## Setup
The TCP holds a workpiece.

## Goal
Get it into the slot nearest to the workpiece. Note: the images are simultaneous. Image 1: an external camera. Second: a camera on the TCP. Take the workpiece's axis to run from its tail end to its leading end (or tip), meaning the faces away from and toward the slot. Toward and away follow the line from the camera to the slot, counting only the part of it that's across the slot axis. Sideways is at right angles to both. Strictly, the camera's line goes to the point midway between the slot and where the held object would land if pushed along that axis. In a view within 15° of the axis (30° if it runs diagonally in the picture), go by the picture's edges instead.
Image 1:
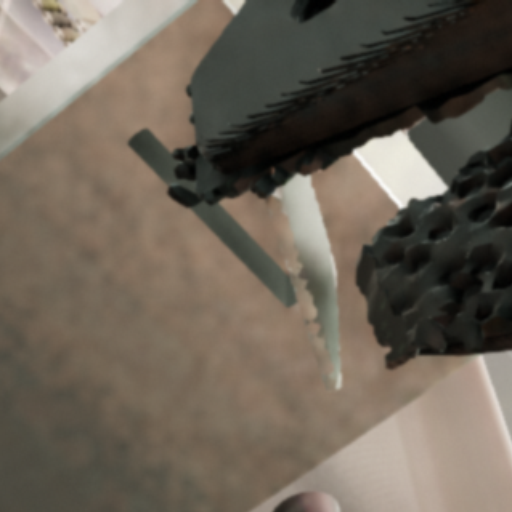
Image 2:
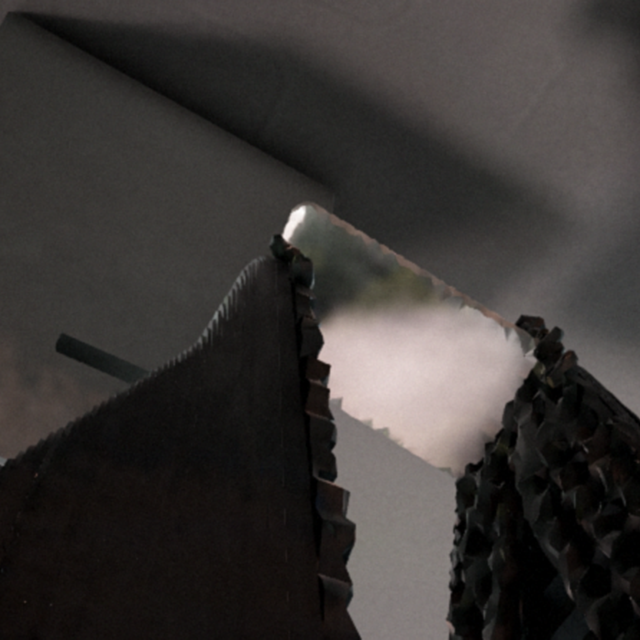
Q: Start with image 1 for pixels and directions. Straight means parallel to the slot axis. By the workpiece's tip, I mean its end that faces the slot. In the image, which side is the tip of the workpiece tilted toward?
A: Left
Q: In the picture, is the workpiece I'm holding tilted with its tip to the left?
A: Yes
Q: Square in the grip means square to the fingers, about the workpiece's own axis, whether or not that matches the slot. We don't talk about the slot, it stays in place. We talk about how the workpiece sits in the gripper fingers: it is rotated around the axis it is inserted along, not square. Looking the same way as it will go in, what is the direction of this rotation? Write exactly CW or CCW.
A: CW
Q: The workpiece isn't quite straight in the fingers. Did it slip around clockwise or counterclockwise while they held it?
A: It slipped around clockwise, 25 degrees.
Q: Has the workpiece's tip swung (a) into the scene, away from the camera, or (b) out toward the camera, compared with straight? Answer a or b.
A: b
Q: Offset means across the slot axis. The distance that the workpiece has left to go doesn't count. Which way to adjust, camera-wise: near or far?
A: Far.
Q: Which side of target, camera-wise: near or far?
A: Near.
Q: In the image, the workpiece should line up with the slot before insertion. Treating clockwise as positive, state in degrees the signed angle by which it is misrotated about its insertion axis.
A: +27°
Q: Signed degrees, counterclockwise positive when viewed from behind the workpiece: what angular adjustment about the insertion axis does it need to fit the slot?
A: +27
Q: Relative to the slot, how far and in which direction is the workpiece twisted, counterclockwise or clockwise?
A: It's twisted 27° clockwise.
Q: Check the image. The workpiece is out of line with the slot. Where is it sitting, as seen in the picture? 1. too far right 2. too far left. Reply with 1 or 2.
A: 1
